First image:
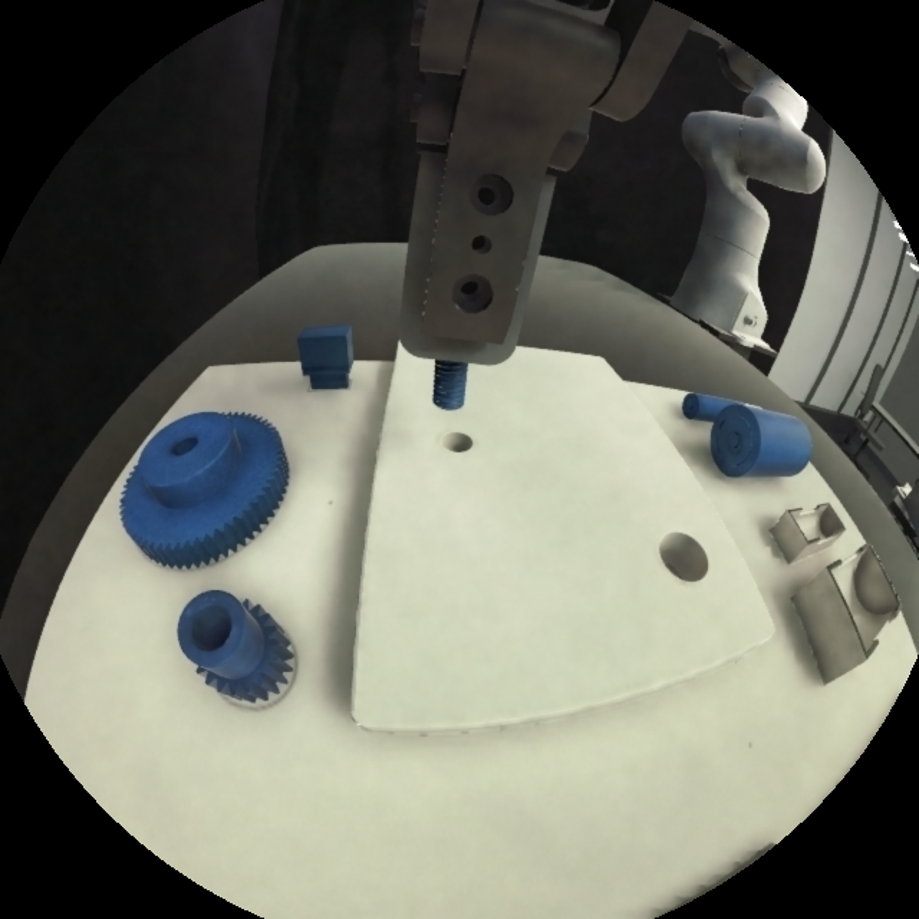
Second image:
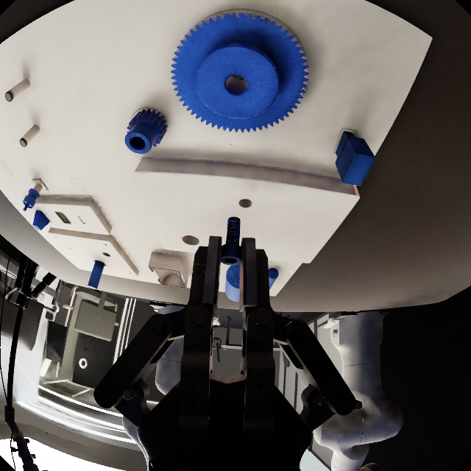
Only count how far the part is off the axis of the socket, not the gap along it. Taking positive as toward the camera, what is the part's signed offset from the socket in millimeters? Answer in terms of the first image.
+7.0 mm

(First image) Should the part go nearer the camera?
No

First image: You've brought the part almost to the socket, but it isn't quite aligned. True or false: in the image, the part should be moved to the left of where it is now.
False

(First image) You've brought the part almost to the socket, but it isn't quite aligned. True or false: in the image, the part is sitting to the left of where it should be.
True

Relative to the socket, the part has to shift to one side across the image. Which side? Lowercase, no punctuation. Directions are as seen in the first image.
right
